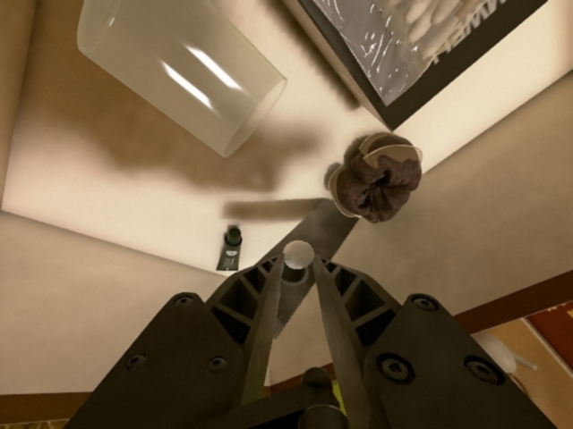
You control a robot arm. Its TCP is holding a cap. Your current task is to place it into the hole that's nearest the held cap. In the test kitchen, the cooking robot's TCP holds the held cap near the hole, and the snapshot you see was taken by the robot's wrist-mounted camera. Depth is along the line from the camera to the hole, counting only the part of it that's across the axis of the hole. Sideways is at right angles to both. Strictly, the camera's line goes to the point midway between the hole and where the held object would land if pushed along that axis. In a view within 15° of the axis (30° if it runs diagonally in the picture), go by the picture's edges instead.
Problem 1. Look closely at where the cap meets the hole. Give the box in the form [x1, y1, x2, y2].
[250, 220, 350, 320]
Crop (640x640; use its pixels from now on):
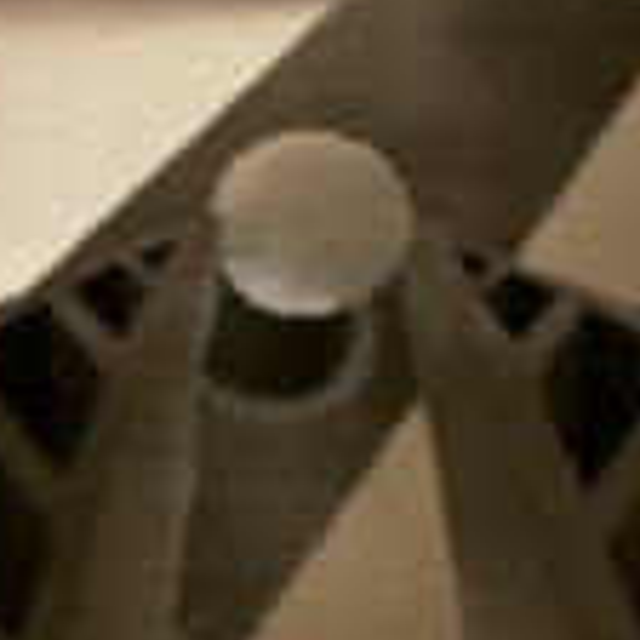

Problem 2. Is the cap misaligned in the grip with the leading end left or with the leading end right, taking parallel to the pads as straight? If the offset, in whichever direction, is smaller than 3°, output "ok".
left

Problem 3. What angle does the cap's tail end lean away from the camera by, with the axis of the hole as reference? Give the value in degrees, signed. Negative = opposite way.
-34

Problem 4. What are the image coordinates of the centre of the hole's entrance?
(259, 309)

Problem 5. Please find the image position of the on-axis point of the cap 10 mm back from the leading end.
(325, 220)

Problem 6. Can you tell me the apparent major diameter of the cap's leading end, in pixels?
183

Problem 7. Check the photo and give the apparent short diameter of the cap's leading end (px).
174

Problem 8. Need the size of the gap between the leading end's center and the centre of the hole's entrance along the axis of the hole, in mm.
12.6

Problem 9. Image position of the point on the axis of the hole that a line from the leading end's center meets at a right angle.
(299, 228)

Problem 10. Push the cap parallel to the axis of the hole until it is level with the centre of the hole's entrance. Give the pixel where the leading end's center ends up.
(256, 304)
